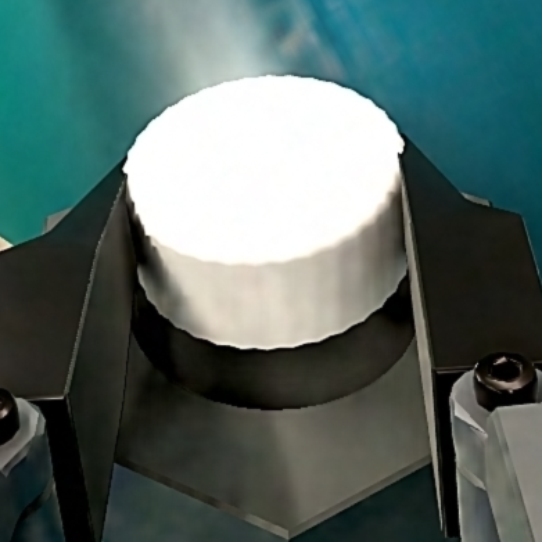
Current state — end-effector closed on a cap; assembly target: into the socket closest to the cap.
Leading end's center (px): [273, 245]
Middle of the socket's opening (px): [273, 297]
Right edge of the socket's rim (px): [419, 295]
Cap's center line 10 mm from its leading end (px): [266, 188]
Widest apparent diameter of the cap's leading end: 277 px
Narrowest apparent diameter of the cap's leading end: 192 px
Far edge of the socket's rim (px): [272, 203]
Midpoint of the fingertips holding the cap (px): [267, 159]

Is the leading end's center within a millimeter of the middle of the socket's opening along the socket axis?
No
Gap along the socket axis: 7 mm
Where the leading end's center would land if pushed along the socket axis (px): [274, 287]
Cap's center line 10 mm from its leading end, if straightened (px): [272, 186]

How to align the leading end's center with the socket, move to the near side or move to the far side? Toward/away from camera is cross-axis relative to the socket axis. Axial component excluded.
Near side

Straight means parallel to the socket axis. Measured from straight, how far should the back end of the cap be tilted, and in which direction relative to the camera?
2°, away from the camera

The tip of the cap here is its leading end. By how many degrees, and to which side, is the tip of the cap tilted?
5° to the right

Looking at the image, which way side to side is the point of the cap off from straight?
Right
